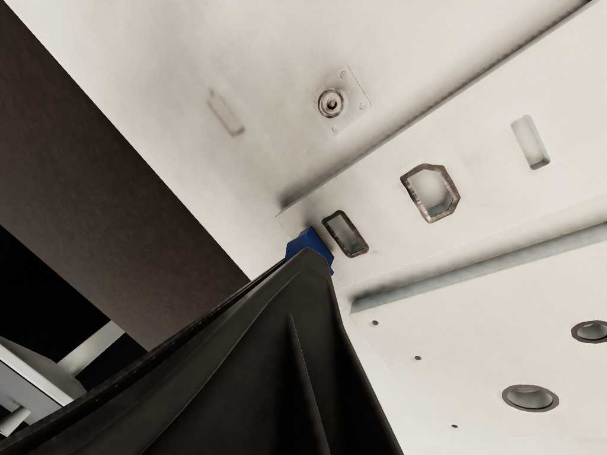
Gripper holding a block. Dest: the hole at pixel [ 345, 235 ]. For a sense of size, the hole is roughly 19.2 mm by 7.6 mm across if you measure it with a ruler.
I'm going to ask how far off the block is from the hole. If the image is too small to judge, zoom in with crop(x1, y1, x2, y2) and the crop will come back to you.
crop(250, 170, 380, 300)
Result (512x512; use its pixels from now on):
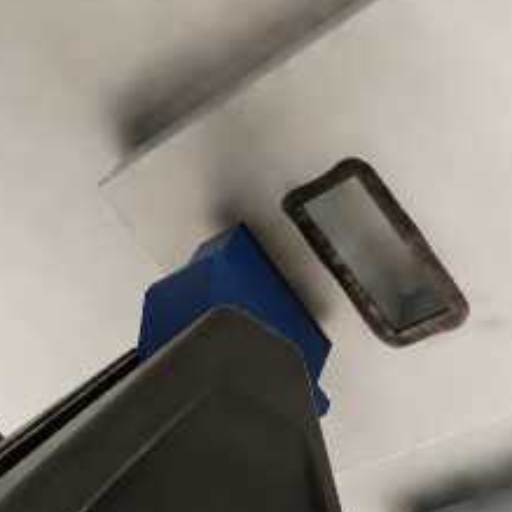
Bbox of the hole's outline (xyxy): [299, 174, 452, 334]
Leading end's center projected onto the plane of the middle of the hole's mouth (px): (272, 283)
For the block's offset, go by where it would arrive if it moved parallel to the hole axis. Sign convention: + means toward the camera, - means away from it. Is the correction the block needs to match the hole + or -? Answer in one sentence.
The correction is +.
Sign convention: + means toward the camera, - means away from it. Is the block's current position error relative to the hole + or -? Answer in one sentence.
The error is -.
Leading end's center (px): (266, 294)
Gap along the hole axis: 2.5 mm
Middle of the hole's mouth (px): (376, 257)
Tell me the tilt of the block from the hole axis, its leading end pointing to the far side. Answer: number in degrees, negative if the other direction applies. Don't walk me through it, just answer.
0
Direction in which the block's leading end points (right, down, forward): [0.32, -0.45, 0.83]
